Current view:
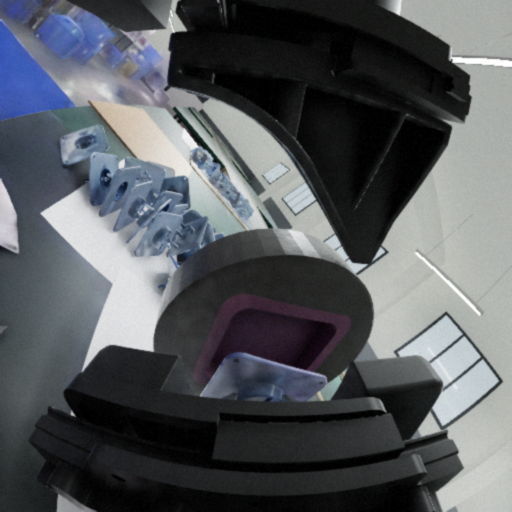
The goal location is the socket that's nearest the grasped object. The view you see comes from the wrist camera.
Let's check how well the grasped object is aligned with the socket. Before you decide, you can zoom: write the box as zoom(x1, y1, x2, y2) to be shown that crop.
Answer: zoom(70, 210, 330, 470)
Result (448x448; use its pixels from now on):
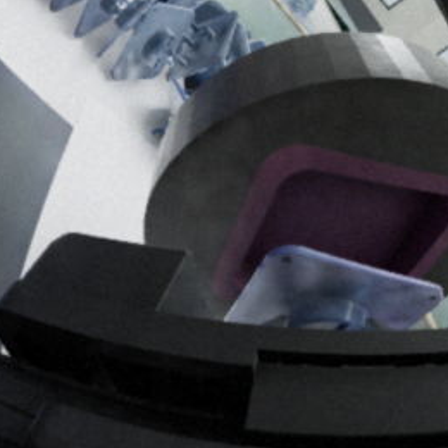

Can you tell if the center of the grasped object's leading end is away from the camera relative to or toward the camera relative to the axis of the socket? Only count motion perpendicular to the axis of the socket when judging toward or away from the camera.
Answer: away

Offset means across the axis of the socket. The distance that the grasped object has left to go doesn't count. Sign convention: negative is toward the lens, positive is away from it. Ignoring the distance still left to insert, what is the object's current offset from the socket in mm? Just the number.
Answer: 17.7

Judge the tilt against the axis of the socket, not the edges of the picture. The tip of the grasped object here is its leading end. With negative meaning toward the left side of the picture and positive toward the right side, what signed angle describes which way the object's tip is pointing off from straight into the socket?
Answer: +10°

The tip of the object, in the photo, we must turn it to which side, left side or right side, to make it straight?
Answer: left
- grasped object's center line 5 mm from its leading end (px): [327, 323]

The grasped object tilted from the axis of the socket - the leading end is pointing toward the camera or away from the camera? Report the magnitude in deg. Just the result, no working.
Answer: away, 3 deg

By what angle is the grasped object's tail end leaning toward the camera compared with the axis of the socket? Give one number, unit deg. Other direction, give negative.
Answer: 3
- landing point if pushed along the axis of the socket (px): [322, 282]
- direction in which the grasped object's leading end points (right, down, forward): [0.03, -0.48, 0.88]
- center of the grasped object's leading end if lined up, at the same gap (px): [352, 281]
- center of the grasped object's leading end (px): [328, 312]
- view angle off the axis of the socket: 53 deg
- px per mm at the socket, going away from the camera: 1.6
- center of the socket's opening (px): [345, 251]
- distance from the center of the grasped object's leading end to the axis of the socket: 20.8 mm
